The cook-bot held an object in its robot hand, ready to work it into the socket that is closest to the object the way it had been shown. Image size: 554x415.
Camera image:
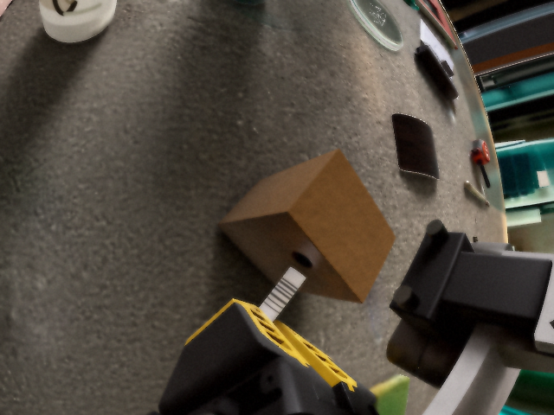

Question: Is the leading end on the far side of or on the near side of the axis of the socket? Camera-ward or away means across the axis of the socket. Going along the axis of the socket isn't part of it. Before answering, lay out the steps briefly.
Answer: Leading end at (298, 272), socket at (301, 259)
Gap along the axis ≈ 5.5 mm
Pushed straight in, it lands at (303, 264)
Its miss has a component of 3.2 px to the far side
Scale that way ≈ 0.68 px/mm
Offset = 3.2 / 0.68 = 4.7 mm
So: Far side

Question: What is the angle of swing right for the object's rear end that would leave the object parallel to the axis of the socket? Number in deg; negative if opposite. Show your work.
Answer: Leading end at (298, 272)
20 mm back along its center line: (276, 301)
If it were straight, that would be at (277, 301)
The difference has a component of 0.5 px left
At about 1.86 px/mm, that's 0.5 / 1.86 = 0.3 mm
Its rear end leans asin(0.3 / 20) = 1° that way, so its leading end points right
So: 1

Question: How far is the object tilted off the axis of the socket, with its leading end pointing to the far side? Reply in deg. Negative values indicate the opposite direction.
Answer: -15

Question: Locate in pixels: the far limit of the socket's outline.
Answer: (299, 263)

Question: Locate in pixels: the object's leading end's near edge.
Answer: (298, 271)

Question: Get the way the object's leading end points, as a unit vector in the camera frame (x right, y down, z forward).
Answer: [0.60, -0.76, 0.23]

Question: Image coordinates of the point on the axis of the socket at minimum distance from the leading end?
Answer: (296, 267)

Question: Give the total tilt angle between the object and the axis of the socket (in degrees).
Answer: 15 degrees
